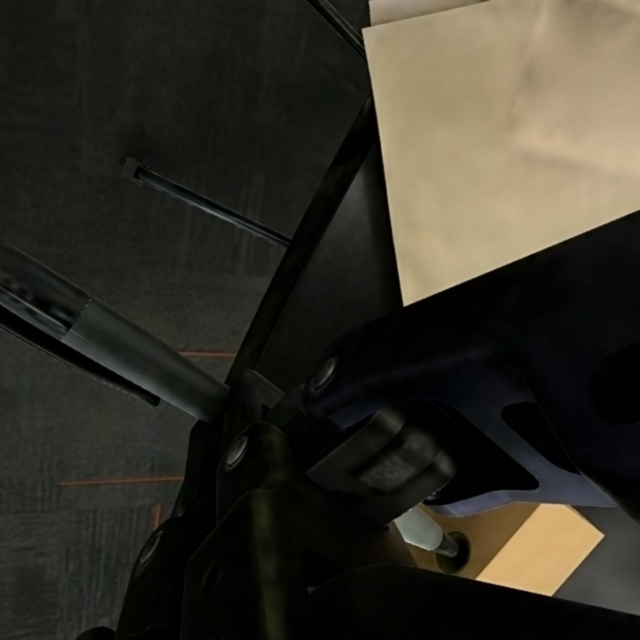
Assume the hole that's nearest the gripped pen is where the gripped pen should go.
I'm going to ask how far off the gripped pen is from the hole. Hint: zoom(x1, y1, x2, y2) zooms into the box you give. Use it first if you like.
zoom(380, 480, 510, 610)
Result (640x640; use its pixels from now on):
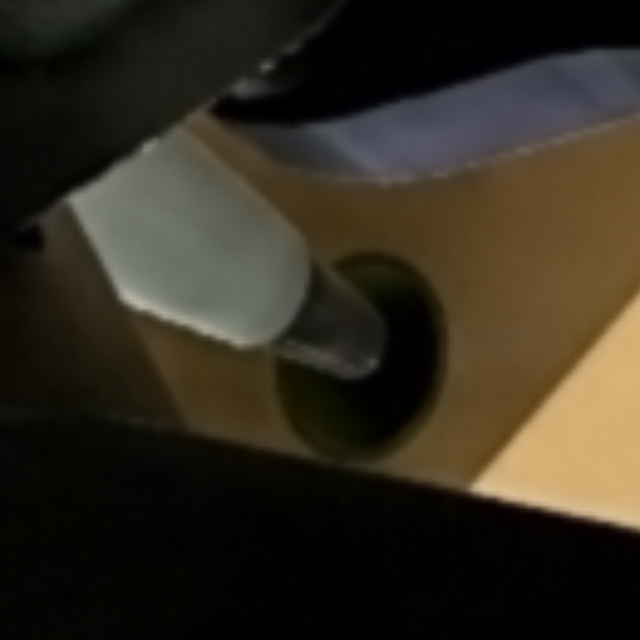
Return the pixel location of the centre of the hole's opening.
(360, 356)
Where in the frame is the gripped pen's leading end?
(360, 344)
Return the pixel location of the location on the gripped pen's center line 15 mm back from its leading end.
(178, 232)
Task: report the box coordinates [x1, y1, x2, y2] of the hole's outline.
[285, 264, 437, 450]
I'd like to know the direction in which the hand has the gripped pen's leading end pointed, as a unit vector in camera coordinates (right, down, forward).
[0.73, 0.56, 0.39]
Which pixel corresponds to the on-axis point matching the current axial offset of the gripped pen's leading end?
(333, 341)
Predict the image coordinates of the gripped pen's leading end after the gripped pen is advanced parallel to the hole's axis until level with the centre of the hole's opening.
(386, 359)
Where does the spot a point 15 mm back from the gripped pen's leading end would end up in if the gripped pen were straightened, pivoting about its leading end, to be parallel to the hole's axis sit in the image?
(193, 251)
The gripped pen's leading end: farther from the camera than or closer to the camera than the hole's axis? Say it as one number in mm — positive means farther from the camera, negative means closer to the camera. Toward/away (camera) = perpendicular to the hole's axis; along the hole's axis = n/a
-1.7
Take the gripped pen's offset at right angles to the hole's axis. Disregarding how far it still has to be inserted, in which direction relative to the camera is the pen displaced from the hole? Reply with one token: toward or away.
toward
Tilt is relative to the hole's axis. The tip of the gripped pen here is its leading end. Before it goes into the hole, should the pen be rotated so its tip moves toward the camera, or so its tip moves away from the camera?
It should be rotated so its tip moves away from the camera.
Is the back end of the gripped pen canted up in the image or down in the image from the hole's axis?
up
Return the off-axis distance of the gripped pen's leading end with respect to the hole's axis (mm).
1.8 mm
